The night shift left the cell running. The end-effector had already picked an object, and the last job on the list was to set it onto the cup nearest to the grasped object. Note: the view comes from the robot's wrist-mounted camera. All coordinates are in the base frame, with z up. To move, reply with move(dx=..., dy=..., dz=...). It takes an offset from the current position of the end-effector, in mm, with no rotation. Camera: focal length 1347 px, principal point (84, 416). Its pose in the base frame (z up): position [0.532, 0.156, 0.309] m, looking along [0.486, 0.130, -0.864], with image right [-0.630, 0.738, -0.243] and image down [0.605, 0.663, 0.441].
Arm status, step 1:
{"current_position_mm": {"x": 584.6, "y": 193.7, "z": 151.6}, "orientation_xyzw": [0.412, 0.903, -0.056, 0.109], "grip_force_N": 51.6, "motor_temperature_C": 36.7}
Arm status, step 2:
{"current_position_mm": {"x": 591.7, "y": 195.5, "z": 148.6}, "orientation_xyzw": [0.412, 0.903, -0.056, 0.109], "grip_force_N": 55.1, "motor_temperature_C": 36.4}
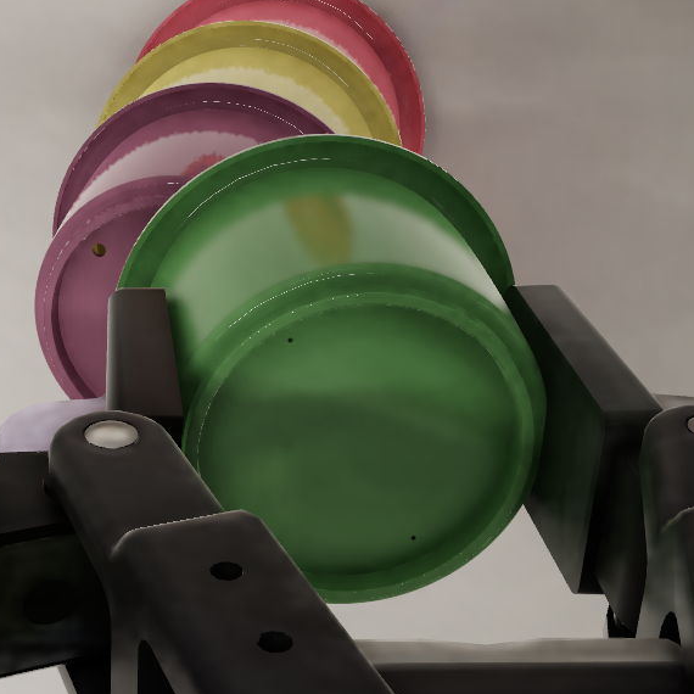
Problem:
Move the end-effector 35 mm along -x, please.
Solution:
move(dx=-35.0, dy=0.0, dz=0.0)

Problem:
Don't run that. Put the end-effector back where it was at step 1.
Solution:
move(dx=-7.1, dy=-1.8, dz=3.0)
